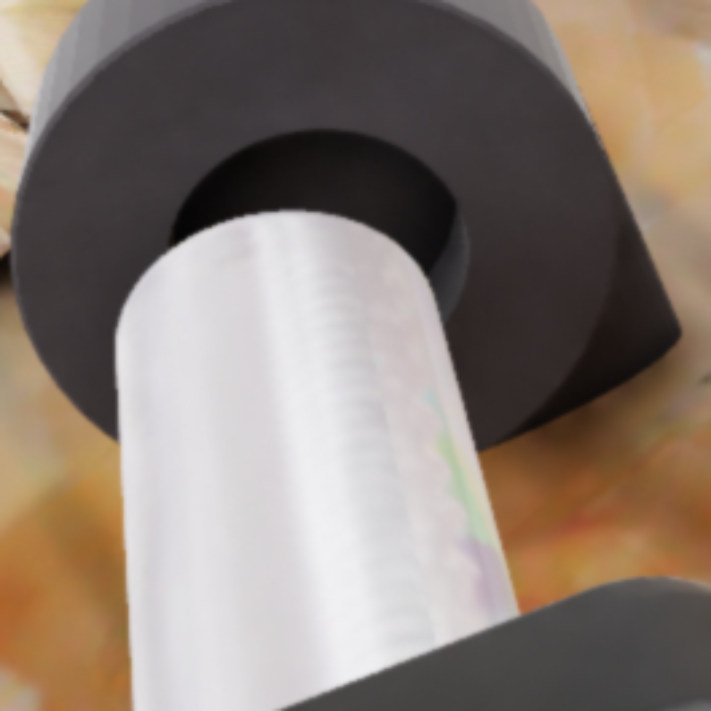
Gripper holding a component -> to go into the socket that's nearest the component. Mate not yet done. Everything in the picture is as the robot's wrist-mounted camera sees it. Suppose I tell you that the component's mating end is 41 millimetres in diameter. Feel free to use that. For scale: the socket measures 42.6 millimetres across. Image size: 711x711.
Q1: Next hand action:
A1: Tilt the component's rear end 4° to the left and 8° toward the viewer, pivoting on its leading end. Shift the component 6.2 mm to the right and 5.3 mm away from the viewer. Then slide it straight in.
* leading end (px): (277, 332)
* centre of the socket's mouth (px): (319, 262)
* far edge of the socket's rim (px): (327, 385)
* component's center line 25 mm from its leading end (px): (300, 475)
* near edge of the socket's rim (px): (310, 129)
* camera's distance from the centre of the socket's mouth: 25.7 cm
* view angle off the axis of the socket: 32°
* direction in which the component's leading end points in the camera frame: [-0.16, -0.59, 0.79]
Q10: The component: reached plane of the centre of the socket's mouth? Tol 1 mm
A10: no
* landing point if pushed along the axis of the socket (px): (272, 233)
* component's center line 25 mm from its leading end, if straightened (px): (283, 454)
